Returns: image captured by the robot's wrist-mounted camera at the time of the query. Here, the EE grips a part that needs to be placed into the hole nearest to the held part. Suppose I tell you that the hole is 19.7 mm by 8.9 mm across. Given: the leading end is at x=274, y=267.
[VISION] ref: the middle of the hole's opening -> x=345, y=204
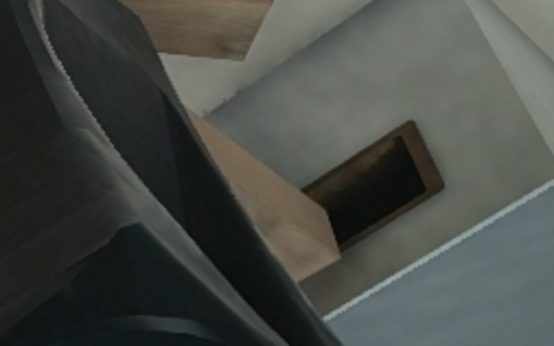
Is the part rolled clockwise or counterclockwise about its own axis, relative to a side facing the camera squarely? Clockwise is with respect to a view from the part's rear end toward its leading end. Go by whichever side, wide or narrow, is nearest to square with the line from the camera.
clockwise
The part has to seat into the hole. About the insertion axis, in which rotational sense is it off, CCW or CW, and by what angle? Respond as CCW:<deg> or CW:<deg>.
CW:3
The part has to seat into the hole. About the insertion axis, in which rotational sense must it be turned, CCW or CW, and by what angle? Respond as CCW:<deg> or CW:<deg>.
CCW:3
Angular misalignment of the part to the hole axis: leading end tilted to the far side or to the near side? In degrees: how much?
0°
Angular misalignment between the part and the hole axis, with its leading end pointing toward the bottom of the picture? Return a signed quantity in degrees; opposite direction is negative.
0
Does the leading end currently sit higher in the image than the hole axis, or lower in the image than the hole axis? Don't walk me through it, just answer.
lower
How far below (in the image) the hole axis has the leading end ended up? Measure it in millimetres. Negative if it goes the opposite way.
11.3
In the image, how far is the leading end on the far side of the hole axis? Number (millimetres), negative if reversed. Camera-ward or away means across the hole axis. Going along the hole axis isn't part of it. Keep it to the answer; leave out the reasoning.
3.0
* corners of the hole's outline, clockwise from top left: x=270, y=216, x=400, y=133, x=427, y=190, x=291, y=275
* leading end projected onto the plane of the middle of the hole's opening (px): x=277, y=270
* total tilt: 0°
